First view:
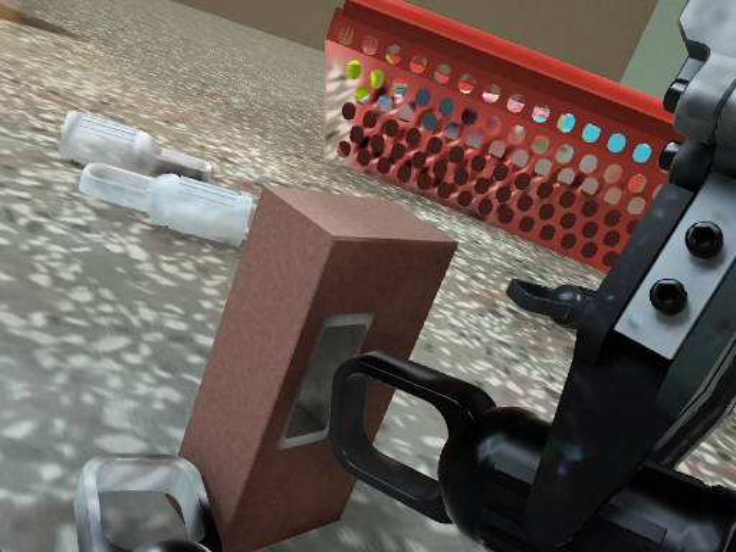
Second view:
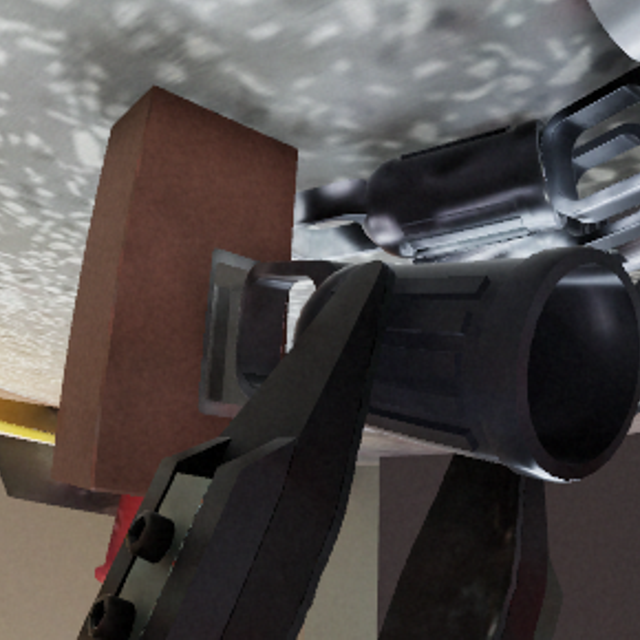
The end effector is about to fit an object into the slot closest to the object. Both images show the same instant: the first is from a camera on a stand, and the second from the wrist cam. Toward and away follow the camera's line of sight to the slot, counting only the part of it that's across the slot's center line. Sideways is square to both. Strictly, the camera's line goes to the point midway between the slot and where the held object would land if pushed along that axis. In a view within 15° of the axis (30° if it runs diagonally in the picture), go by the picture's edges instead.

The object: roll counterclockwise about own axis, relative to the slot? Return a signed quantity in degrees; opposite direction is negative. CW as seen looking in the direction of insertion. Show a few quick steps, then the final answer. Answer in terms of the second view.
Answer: Across its leading end, its midline runs from [252, 377] to [261, 280]
Matched to the slot, that would run from [247, 376] to [267, 281]
So it's rolled about 7° counterclockwise
Answer: 7
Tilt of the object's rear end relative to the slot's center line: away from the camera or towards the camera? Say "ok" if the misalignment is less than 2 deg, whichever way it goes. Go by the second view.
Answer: Towards
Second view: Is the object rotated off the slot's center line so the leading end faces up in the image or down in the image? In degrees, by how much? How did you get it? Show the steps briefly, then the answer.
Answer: Leading end at [257, 328]
50 mm back along its center line: [413, 354]
If it were straight, that would be at [436, 277]
The difference has a component of 65.2 px down in the image
At about 6.4 px/mm, that's 65.2 / 6.4 = 10.2 mm
Its rear end leans asin(10.2 / 50) = 12° that way, so its leading end points up in the image
Answer: Up, 12 deg
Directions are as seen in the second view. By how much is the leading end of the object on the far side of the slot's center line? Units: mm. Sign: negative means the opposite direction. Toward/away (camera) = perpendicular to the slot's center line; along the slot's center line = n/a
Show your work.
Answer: The second view: leading end at [257, 328], slot at [236, 334]
The first view: leading end at [343, 401], slot at [325, 381]
Let g be the gap along the axis, d the offset away from the second view's camera, and s the offset downward in the second view
s ≈ -0.2 mm
In the second view it looks 4.6 mm out along the axis: 0.55 g + 0.83 d = 4.6
In the first view it looks 6.2 mm out along the axis: 0.83 g - 0.29 d - 0.48 s = 6.2
Solving: g = 7.5 mm, d = 0.5 mm
Answer: 0.5
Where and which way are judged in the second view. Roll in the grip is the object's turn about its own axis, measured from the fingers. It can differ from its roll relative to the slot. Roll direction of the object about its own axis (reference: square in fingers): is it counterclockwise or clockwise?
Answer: Counterclockwise
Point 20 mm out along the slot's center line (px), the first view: [379, 433]
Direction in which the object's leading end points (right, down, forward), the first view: [-0.76, -0.23, 0.61]
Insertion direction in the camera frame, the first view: [-0.64, -0.47, 0.60]
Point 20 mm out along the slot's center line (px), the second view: [290, 320]
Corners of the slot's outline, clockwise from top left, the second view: [217, 261], [266, 276], [258, 408], [203, 399]
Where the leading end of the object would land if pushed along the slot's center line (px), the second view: [238, 333]
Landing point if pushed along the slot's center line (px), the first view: [323, 383]
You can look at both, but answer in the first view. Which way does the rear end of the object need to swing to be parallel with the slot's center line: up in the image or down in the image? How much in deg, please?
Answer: Down, 14 deg
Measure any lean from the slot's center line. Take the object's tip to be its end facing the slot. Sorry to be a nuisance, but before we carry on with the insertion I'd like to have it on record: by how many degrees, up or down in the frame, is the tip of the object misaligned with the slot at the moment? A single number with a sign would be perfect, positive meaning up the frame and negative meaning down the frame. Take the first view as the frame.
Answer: -14°
